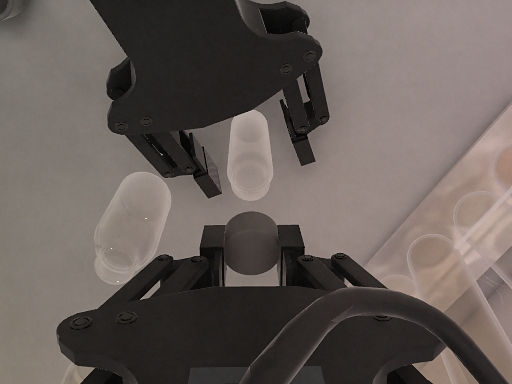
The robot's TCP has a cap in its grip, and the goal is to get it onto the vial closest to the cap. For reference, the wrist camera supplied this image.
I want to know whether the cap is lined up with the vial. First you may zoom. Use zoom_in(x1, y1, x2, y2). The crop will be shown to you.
zoom_in(180, 160, 310, 290)
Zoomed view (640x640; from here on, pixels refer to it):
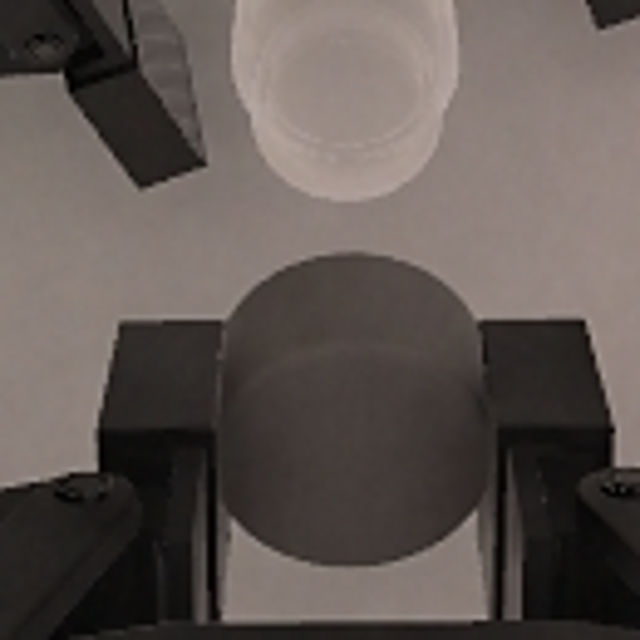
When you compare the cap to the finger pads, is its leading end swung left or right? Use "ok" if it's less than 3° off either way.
ok
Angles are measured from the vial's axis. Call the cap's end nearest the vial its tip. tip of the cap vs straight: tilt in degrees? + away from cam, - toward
-5°
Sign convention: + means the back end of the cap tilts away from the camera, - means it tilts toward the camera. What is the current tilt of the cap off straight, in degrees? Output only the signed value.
+5
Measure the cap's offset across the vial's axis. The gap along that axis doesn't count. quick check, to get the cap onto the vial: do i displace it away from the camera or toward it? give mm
toward the camera, 6 mm
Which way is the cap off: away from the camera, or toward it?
away
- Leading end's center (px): (350, 361)
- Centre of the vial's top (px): (347, 123)
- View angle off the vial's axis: 25°
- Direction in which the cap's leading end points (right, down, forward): [-0.01, -0.51, 0.86]
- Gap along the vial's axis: 30 mm
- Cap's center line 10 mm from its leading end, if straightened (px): (352, 433)
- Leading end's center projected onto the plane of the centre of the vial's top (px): (345, 184)
